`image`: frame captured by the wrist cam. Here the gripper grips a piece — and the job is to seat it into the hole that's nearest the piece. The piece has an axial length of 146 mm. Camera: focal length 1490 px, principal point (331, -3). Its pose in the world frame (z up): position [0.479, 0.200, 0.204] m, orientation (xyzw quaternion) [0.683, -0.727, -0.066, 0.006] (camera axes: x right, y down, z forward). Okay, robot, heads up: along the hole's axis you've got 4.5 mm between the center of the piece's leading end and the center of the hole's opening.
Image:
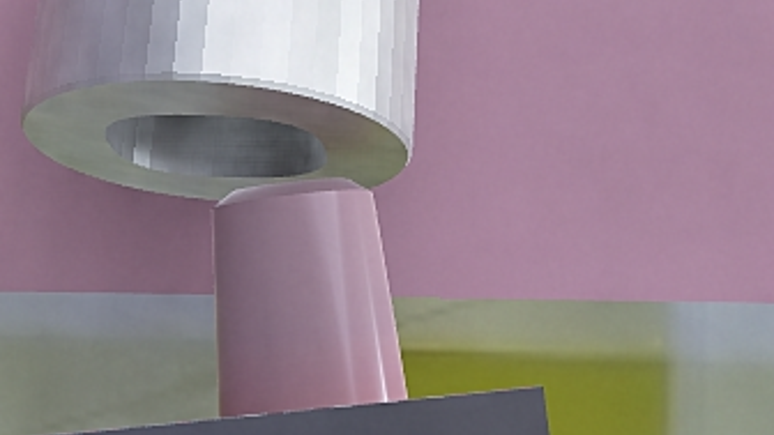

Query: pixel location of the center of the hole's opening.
(216, 148)
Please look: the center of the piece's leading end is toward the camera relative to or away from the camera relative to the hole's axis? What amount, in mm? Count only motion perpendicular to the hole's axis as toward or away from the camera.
Toward, 3 mm
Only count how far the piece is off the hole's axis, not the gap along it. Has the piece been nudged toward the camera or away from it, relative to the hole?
Toward it
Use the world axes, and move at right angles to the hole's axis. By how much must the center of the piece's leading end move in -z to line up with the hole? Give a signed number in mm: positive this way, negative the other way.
2
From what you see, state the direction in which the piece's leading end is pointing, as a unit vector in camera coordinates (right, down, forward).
[-0.11, -0.96, 0.24]
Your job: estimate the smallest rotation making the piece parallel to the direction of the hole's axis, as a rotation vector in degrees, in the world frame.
[-4, 11, -8]
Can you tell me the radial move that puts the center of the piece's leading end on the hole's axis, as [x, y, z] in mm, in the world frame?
[-0.4, 8.2, -1.9]
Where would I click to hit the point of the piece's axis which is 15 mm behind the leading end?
(307, 342)
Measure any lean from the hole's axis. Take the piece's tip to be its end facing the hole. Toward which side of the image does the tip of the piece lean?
Left
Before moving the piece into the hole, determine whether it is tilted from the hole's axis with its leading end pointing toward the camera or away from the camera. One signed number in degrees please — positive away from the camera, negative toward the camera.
-9.1
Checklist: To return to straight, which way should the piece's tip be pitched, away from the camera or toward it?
The tip should be pitched 9.1° away from the camera.
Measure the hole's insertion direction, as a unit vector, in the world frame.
[0.86, -0.08, -0.50]
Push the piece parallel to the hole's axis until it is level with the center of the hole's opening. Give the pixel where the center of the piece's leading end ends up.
(294, 144)
